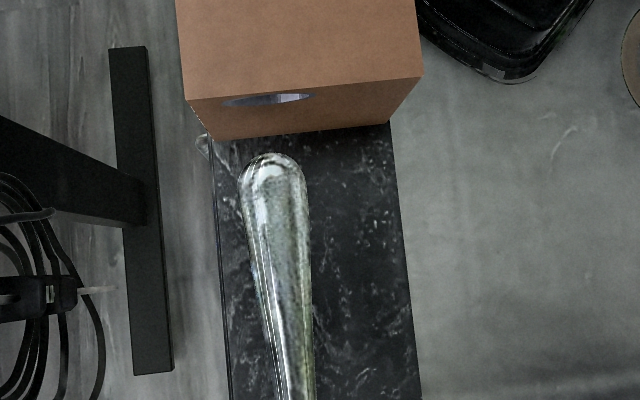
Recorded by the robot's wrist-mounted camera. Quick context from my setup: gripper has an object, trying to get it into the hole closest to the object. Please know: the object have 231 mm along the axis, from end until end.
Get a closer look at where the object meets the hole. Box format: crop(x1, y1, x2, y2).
crop(70, 30, 430, 390)
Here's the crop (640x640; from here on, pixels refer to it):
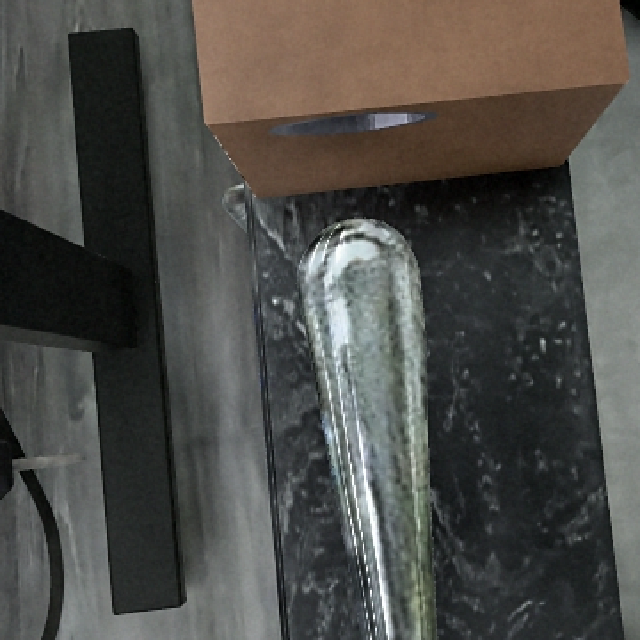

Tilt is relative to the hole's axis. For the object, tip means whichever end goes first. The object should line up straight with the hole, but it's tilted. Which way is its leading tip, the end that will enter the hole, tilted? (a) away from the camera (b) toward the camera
a

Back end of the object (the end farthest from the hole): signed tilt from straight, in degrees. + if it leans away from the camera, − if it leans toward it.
-15°

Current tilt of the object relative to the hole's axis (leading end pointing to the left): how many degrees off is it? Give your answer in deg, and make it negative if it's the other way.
-1

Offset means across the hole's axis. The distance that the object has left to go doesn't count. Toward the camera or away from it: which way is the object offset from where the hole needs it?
Toward

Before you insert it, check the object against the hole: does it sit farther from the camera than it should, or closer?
Closer

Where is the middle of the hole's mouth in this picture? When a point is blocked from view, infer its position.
(354,123)

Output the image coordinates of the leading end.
(354,220)

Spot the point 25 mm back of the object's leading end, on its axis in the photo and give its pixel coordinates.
(367,348)

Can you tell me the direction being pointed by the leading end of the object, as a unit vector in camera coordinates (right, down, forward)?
[-0.12, -0.94, 0.33]

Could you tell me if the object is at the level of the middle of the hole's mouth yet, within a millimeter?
No

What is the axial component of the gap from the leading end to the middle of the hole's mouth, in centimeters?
2.04

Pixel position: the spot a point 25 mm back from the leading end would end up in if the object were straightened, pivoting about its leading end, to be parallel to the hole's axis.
(370,354)

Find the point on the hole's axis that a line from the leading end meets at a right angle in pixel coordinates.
(365,226)

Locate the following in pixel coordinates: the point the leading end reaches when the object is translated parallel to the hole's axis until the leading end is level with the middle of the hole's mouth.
(342,113)
